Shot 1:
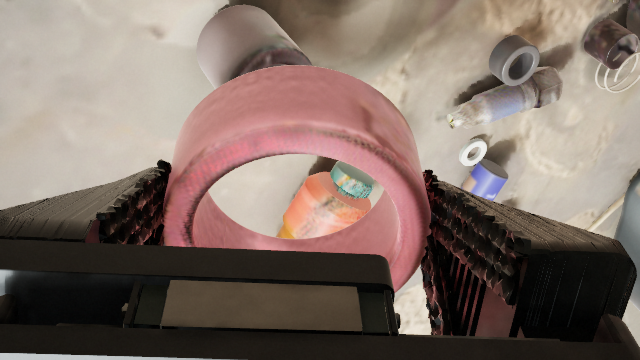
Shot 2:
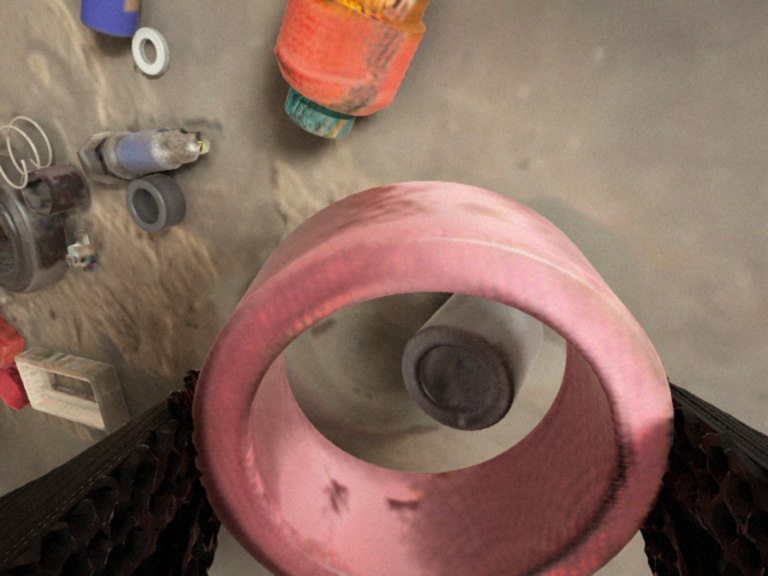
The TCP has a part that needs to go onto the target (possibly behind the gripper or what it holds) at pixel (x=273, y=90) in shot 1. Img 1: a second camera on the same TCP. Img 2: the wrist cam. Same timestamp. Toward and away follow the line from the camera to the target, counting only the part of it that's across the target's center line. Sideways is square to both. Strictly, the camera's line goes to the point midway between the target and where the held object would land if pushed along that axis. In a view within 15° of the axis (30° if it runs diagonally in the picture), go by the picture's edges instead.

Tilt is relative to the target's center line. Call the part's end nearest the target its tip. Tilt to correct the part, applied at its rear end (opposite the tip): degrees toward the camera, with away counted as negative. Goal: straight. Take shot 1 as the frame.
-14°

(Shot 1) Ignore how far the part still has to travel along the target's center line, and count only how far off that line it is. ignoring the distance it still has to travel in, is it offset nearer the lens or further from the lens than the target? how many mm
further from the lens, 13 mm

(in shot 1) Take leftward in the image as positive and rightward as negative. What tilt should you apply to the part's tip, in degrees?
21°

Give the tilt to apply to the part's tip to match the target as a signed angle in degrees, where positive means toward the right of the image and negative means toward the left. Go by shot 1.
-21°

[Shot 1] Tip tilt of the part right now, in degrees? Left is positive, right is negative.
-21°

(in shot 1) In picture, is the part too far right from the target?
No

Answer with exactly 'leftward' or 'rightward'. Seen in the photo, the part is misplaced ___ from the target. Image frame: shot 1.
leftward

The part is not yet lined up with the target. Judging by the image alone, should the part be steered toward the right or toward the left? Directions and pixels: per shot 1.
Toward the right
